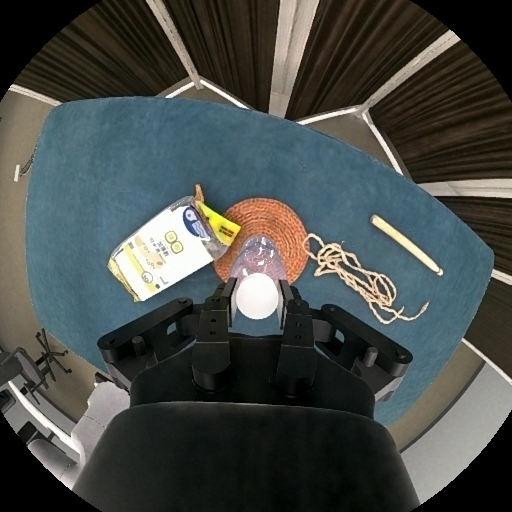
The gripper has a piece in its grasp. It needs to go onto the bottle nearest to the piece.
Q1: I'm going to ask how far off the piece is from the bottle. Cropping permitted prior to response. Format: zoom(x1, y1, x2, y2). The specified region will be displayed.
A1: zoom(220, 250, 320, 350)
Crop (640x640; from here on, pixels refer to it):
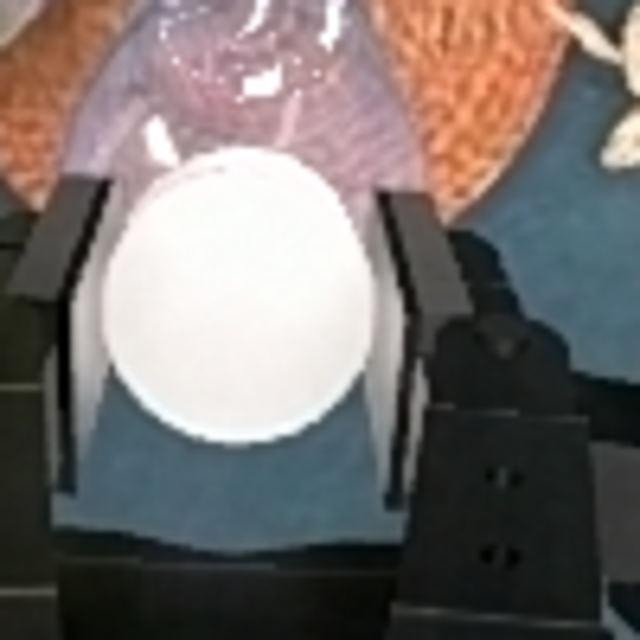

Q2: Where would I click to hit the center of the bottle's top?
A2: (238, 262)

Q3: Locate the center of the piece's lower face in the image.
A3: (239, 300)

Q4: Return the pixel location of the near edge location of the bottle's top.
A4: (242, 147)

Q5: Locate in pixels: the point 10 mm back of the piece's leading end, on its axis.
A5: (239, 309)

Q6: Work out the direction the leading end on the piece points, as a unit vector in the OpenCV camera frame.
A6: [0.01, 0.10, 1.00]

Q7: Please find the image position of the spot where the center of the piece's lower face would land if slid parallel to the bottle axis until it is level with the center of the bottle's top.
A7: (241, 262)

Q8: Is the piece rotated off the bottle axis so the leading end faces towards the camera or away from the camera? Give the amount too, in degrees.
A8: Away, 19 degrees
